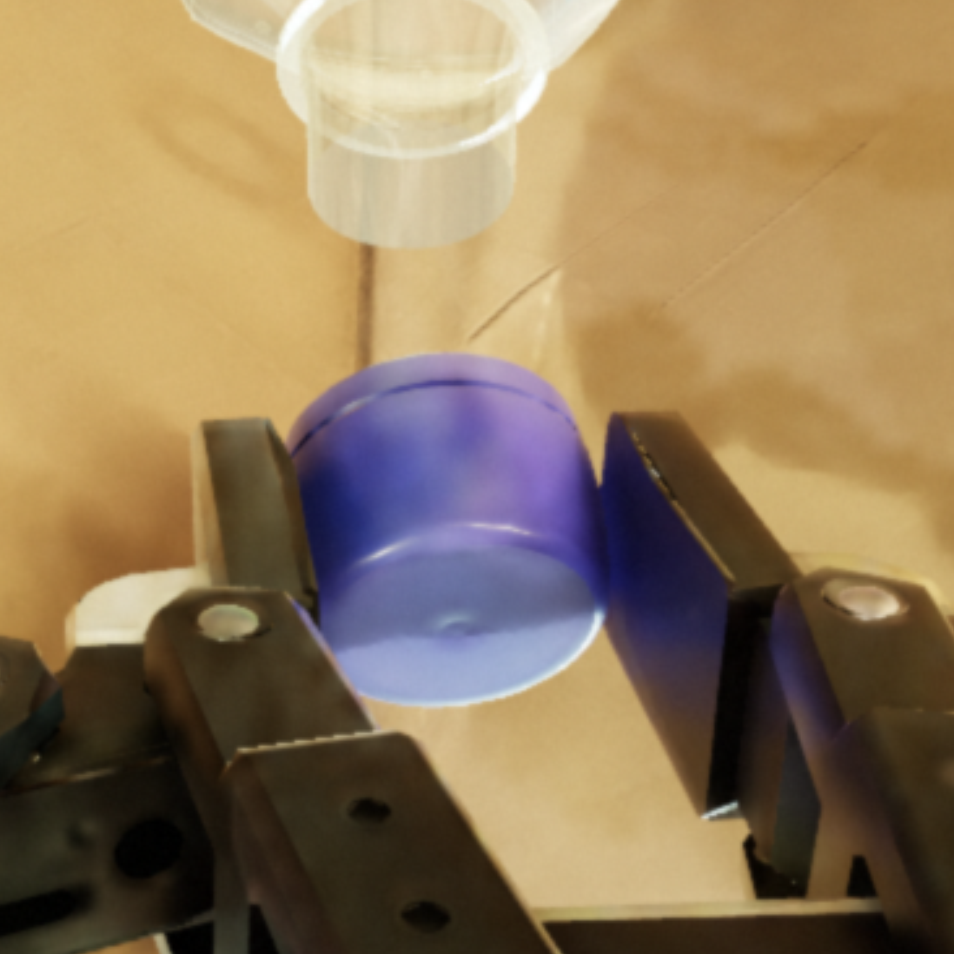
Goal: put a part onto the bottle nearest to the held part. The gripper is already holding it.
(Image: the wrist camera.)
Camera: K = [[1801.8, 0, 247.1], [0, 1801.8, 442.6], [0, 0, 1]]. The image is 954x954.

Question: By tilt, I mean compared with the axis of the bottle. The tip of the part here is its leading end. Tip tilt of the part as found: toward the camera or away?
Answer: As found, the tip is tilted 9.2° away from the camera.
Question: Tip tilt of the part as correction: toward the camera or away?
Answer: As correction, the tip should be tilted 9.2° toward the camera.
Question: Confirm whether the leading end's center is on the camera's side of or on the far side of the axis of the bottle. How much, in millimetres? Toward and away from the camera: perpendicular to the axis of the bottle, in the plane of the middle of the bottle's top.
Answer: 3.9 mm to the camera's side
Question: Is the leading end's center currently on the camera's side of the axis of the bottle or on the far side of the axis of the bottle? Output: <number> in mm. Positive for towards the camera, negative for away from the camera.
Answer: +3.9
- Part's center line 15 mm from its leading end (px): [447, 571]
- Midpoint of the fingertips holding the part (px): [439, 498]
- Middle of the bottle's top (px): [410, 188]
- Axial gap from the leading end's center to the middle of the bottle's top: 36.9 mm
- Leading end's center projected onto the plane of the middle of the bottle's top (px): [428, 166]
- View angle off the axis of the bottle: 50.3 deg
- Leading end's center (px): [427, 451]
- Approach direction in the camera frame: [0.06, -0.85, 0.52]
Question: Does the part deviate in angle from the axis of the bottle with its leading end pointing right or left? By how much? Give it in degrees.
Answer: 7.2 deg left
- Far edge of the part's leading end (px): [429, 542]
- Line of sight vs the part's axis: 49.8 deg
